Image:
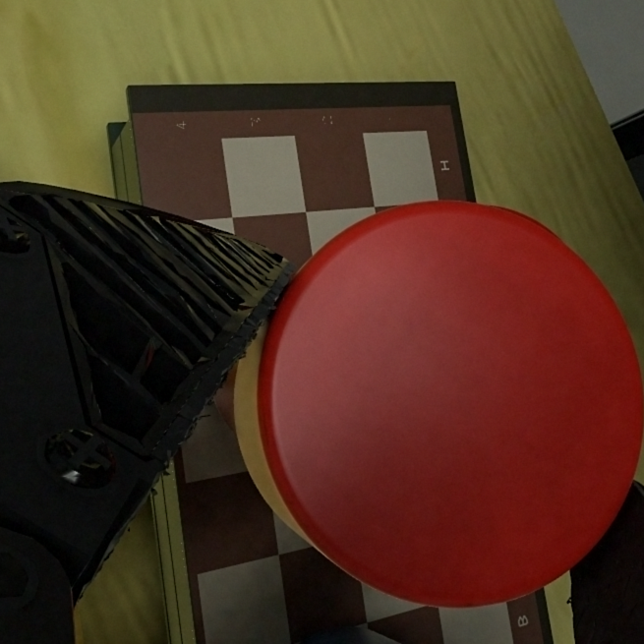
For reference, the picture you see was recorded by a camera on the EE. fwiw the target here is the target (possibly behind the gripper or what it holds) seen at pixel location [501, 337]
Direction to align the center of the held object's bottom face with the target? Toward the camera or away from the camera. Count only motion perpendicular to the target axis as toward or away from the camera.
Away

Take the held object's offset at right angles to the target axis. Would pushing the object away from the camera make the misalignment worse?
No

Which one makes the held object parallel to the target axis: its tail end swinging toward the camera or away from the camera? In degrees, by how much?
12° away

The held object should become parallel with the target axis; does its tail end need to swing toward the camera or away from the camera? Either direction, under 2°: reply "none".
Away

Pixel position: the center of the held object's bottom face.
(387, 401)

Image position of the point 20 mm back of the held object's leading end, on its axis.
(423, 398)

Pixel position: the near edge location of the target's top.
(378, 352)

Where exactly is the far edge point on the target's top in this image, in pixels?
(609, 325)

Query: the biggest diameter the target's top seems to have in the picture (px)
277

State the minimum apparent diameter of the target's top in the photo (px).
229

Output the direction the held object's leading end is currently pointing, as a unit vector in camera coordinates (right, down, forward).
[-0.17, 0.17, 0.97]

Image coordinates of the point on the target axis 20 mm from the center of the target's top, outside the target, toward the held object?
(568, 326)

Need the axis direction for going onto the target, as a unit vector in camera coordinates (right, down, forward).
[-0.37, 0.17, 0.91]

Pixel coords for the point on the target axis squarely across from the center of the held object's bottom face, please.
(521, 334)

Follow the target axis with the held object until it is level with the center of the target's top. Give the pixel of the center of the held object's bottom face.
(370, 402)
